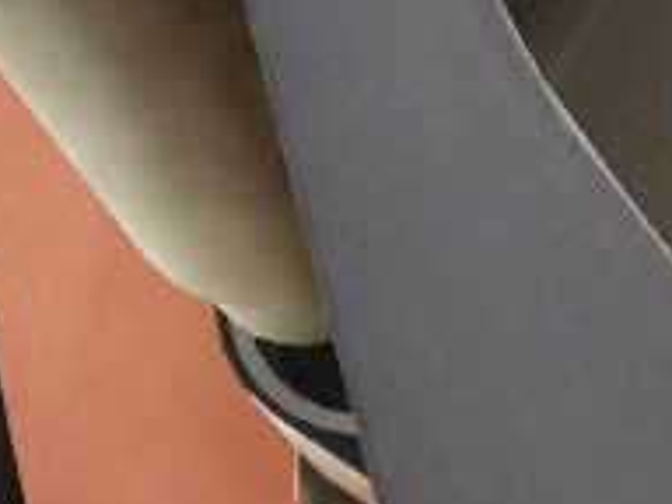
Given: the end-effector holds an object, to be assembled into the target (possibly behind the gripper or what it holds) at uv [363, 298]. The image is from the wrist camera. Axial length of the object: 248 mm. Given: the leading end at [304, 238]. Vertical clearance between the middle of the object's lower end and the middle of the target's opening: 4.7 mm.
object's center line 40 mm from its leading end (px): [191, 42]
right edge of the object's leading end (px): [414, 234]
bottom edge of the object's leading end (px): [305, 347]
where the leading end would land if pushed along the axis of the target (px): [310, 254]
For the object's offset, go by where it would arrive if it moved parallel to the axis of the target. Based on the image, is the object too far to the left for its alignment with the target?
Yes
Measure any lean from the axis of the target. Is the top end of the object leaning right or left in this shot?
Left.
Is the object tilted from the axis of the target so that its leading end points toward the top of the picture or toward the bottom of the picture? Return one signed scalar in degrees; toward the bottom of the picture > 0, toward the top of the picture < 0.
2
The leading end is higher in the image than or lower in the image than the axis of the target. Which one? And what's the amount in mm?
higher, 3 mm
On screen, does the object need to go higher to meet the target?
No
